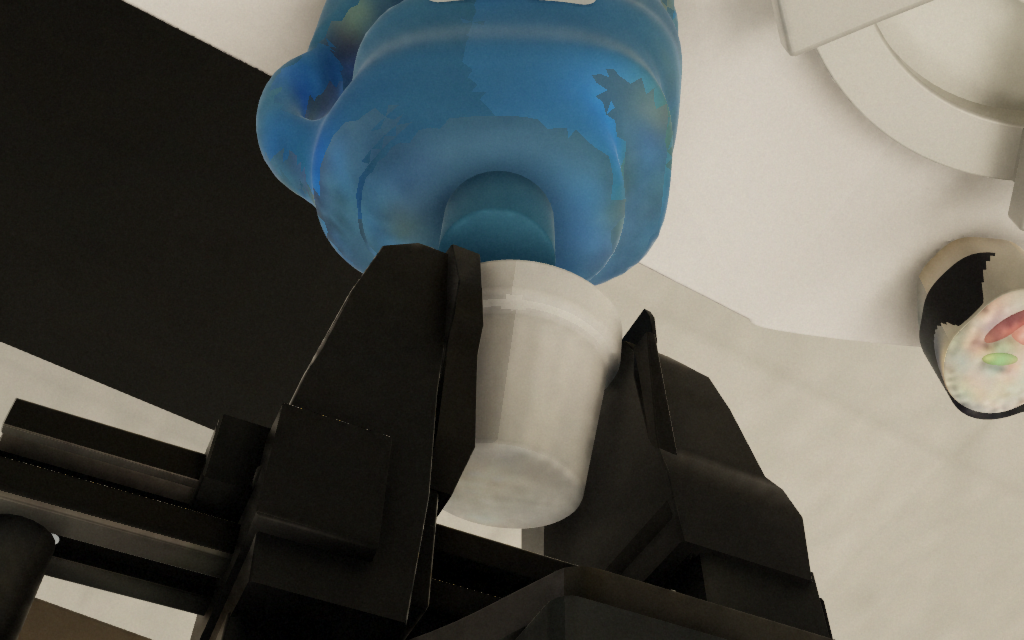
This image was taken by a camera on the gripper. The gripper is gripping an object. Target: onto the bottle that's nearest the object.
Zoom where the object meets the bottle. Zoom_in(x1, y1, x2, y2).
zoom_in(340, 200, 770, 630)
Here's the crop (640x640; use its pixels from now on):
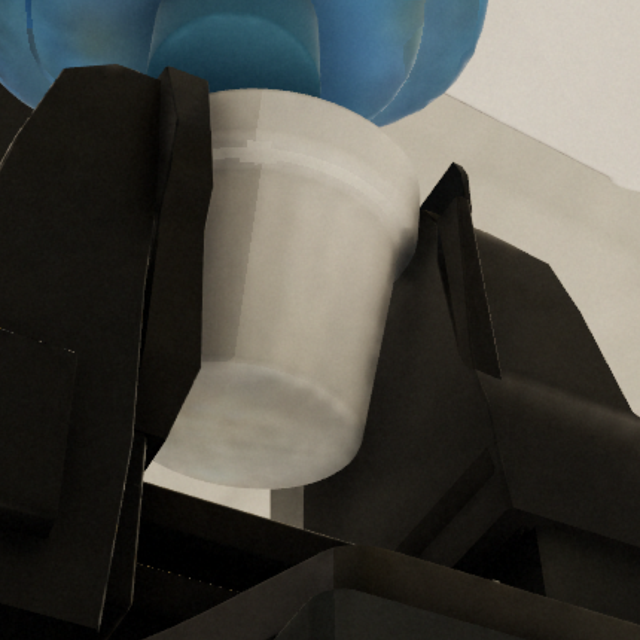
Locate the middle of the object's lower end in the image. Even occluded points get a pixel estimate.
(273, 183)
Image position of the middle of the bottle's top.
(232, 94)
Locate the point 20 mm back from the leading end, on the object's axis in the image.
(243, 387)
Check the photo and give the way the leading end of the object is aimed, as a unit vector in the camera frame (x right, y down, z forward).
[0.12, -0.78, 0.62]
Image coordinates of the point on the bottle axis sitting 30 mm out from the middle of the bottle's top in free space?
(222, 294)
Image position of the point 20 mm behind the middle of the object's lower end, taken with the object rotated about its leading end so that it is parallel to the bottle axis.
(272, 325)
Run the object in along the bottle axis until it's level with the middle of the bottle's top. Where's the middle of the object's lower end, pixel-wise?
(273, 138)
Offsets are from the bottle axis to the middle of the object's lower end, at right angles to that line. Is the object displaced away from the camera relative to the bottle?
Yes
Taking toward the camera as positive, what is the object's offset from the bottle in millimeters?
-4.4 mm
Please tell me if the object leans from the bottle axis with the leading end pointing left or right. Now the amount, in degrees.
Right, 6°
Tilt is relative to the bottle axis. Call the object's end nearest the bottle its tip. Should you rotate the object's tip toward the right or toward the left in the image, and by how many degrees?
Toward the left, 6°
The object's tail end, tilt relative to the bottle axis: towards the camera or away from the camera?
Away
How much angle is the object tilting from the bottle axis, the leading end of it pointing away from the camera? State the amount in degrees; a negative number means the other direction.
-20
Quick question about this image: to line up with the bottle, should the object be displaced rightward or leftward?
It should be displaced leftward.
